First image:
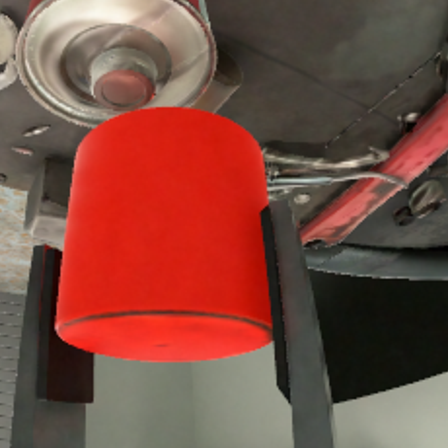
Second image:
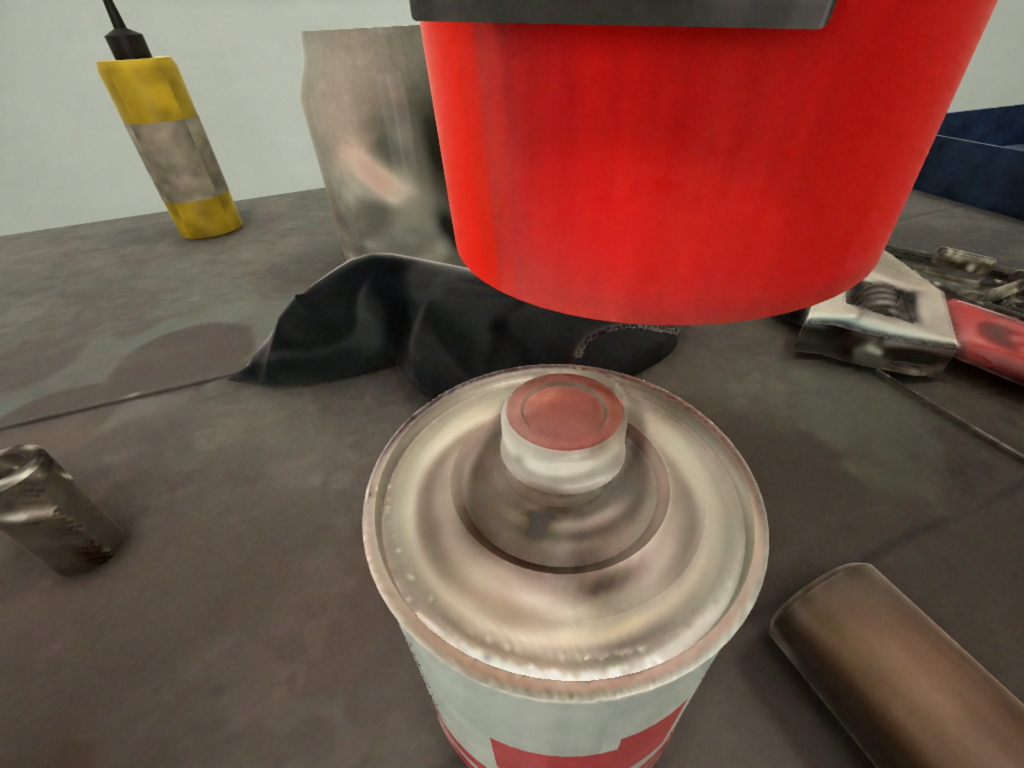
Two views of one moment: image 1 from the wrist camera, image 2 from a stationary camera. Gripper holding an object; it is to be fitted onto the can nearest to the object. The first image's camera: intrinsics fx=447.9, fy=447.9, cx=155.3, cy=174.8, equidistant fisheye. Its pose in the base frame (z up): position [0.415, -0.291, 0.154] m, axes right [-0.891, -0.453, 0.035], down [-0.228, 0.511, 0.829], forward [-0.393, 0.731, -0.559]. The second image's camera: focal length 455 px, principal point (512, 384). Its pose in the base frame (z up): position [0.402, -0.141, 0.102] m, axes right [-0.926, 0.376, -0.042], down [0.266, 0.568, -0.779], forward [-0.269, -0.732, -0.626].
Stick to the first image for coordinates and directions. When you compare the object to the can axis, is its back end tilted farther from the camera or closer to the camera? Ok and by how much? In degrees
Closer, 0.5°

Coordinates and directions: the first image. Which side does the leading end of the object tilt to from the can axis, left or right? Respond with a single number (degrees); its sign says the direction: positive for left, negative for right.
-3.2

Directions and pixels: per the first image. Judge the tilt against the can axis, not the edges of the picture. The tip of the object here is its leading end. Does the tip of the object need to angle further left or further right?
Further left

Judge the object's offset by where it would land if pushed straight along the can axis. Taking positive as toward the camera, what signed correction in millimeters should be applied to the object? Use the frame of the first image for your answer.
+4 mm
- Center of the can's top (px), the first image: (123, 91)
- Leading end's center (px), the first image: (169, 171)
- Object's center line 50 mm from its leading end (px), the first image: (167, 338)
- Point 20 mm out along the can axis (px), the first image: (122, 138)
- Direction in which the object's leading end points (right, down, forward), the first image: [0.02, -0.82, 0.57]
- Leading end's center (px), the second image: (648, 216)
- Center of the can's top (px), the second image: (563, 408)
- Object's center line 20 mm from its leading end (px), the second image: (667, 45)
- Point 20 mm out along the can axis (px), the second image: (567, 306)
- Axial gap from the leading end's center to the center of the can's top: 30 mm
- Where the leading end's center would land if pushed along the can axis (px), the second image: (625, 378)
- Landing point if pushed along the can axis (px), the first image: (164, 98)

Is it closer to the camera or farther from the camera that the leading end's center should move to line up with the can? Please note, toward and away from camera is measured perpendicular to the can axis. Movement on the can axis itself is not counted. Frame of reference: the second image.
Closer

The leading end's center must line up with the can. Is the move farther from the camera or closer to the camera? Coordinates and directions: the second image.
Closer
